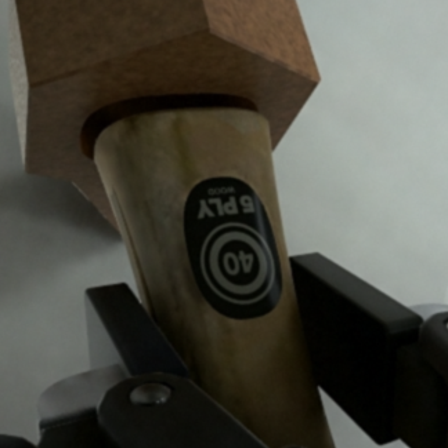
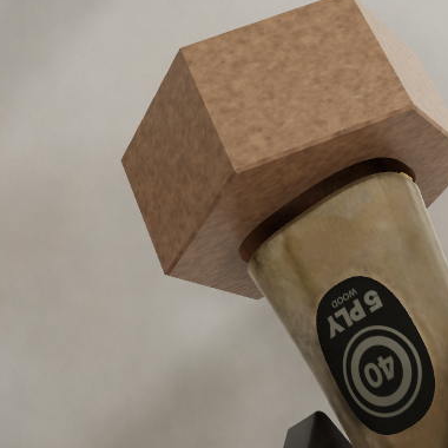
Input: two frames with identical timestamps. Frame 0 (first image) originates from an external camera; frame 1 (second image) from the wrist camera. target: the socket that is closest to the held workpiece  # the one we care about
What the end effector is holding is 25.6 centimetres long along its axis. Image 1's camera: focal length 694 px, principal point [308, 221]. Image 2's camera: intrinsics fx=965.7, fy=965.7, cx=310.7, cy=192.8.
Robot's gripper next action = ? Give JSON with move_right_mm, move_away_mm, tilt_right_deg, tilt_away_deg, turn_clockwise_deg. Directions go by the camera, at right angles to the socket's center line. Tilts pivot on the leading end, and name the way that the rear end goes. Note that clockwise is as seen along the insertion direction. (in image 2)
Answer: {"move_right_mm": 0.0, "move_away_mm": 3.1, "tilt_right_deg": 0, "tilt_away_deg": -2, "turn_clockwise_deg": 0}
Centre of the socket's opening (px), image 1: [171, 128]
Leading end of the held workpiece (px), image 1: [182, 134]
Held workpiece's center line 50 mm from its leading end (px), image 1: [236, 384]
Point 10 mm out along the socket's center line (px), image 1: [182, 172]
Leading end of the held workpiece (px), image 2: [329, 222]
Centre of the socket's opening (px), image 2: [326, 215]
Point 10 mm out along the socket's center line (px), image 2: [347, 260]
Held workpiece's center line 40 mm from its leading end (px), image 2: [427, 423]
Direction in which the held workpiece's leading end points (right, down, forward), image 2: [-0.40, -0.82, 0.41]
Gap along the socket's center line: 3 mm
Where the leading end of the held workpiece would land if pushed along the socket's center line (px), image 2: [322, 209]
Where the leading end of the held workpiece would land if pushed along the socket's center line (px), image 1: [179, 121]
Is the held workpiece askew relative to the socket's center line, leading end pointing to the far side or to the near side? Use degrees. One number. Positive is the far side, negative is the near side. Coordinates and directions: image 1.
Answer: -1
